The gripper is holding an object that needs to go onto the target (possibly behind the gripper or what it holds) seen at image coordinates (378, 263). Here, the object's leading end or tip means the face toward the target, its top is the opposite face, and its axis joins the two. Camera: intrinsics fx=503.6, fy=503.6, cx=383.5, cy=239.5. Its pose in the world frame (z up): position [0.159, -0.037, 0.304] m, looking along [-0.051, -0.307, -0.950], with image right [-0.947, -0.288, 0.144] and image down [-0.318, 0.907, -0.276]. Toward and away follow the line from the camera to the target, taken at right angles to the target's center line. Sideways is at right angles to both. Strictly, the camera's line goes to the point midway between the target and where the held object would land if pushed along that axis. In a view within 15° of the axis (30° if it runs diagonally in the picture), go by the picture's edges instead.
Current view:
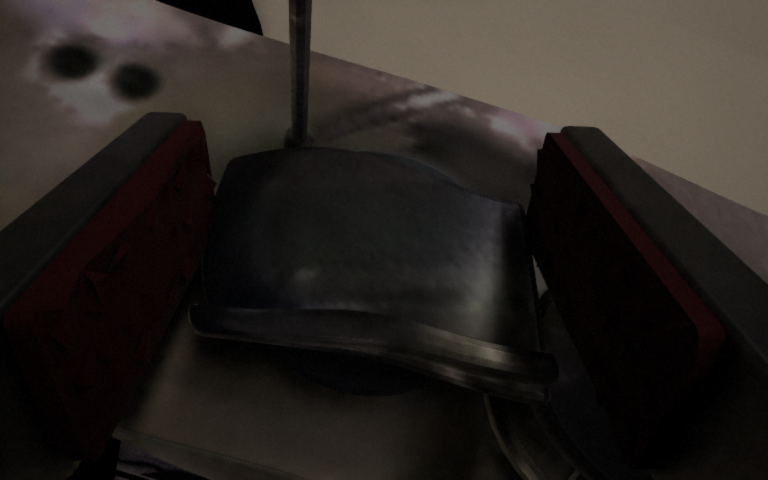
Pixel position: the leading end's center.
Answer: [377, 256]
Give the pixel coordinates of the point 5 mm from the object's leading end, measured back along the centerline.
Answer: [378, 242]
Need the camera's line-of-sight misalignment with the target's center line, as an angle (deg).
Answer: 15.5°
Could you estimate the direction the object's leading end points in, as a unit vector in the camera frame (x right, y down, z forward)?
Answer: [-0.03, 0.43, 0.90]
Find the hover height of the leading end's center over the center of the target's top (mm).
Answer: 5 mm
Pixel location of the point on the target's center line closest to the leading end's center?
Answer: [382, 255]
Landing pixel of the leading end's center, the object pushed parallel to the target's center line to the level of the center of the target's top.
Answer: [373, 264]
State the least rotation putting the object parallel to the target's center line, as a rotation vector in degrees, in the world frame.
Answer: [-7, -9, 0]
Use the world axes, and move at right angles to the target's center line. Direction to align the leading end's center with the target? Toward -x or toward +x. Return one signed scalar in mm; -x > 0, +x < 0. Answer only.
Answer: 1
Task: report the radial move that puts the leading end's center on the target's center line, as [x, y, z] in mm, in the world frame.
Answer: [-0.6, -0.4, 0.0]
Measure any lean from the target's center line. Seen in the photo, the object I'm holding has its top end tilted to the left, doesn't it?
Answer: Yes
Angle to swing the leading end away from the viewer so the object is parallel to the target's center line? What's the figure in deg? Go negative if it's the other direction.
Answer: 5.2
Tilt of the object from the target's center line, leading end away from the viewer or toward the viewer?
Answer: toward
